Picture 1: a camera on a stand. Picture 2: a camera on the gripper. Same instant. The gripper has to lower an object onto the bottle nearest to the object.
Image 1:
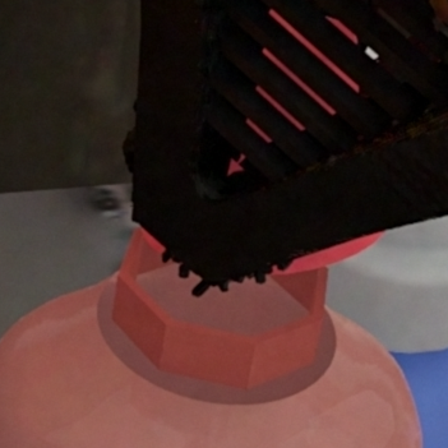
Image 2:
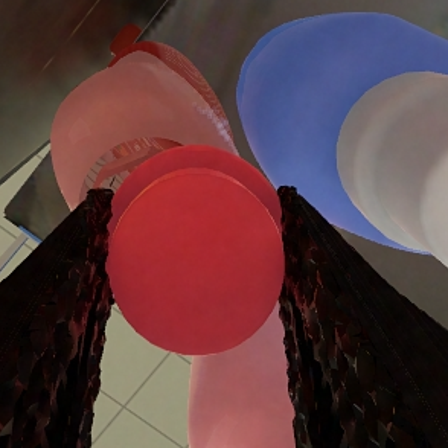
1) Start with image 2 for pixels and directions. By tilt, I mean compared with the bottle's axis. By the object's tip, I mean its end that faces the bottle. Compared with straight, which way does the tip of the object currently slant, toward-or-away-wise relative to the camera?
Away from the camera

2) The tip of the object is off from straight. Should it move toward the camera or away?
toward

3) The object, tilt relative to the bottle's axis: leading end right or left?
Right

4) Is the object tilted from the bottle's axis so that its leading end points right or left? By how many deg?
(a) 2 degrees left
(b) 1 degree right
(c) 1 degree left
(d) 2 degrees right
d

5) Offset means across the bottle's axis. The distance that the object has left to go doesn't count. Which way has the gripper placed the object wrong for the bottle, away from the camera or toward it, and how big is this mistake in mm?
Toward the camera, 1.0 mm.

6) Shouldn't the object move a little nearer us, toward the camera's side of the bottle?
No
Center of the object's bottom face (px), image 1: (265, 212)
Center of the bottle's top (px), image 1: (225, 271)
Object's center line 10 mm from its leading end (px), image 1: (261, 149)
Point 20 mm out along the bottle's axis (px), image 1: (247, 150)
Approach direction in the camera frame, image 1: [-0.13, 0.88, 0.45]
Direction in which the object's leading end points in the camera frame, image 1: [0.08, 0.94, 0.34]
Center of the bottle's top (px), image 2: (147, 222)
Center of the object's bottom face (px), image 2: (195, 231)
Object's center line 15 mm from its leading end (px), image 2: (196, 247)
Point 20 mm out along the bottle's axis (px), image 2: (138, 268)
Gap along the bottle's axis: 4.8 mm
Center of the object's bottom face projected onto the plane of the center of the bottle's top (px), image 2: (195, 221)
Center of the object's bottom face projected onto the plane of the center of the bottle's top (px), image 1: (260, 239)

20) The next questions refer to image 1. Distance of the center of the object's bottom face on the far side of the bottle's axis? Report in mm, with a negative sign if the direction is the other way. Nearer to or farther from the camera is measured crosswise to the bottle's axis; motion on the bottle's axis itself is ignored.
9.7

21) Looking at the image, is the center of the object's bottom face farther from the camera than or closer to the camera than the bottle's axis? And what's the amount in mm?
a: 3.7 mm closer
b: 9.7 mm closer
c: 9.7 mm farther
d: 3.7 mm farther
c
